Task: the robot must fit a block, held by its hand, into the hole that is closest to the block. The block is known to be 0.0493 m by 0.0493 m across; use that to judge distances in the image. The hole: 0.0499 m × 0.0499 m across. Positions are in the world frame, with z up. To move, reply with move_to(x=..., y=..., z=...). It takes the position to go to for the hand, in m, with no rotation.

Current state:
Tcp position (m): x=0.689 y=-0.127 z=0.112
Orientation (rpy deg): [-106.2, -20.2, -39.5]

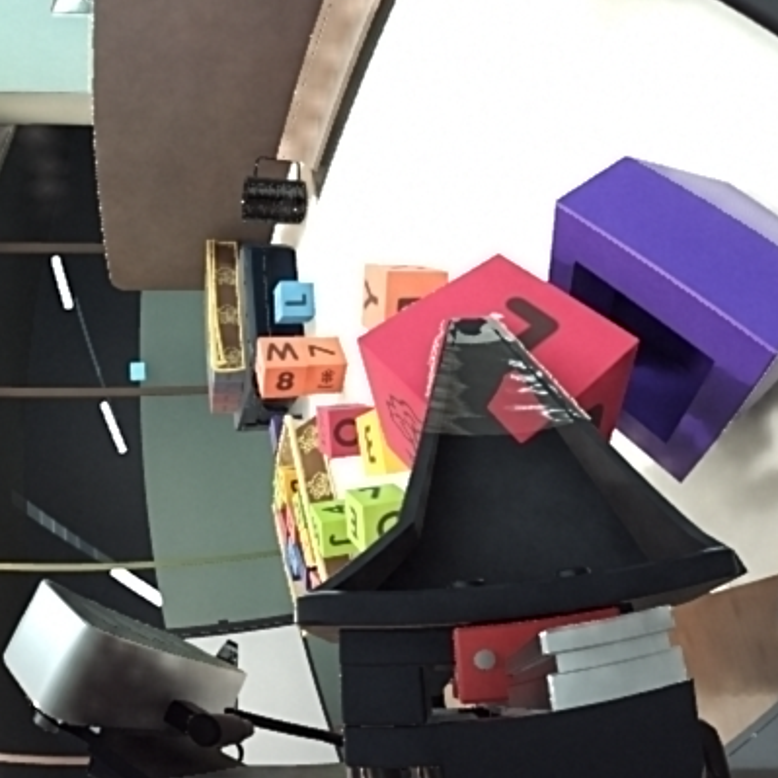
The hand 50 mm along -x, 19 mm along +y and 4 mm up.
move_to(x=0.639, y=-0.108, z=0.116)
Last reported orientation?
[-106.2, -20.2, -39.5]
